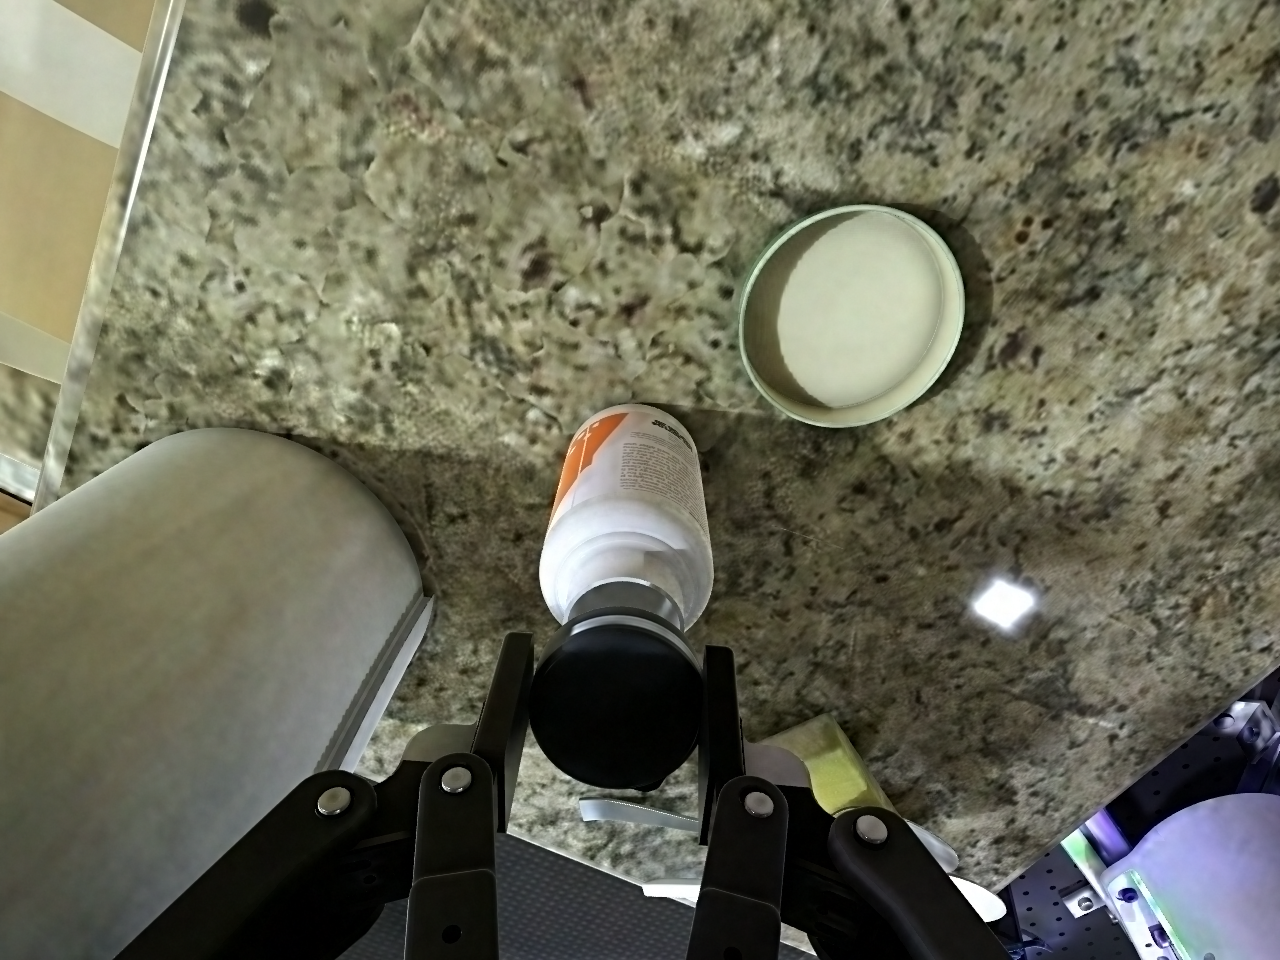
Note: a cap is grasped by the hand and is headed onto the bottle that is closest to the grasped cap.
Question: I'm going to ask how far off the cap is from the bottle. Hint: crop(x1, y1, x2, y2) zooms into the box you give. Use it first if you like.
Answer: crop(450, 560, 710, 820)
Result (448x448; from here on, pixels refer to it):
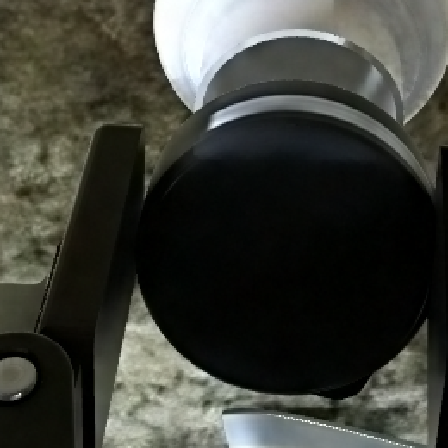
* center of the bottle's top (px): [298, 118]
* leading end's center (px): [291, 211]
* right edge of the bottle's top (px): [405, 123]
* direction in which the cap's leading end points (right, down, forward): [0.01, -0.24, 0.97]
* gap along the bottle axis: 16.4 mm
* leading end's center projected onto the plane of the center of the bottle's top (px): [296, 137]
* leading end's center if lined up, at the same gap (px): [294, 191]
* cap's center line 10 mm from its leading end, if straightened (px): [288, 263]
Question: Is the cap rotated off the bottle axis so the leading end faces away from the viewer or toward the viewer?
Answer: away
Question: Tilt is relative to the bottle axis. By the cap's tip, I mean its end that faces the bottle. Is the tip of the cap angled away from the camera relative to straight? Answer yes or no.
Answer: yes
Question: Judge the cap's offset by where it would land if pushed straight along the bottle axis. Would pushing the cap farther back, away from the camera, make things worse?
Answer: Yes
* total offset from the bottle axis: 3.6 mm
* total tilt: 12°
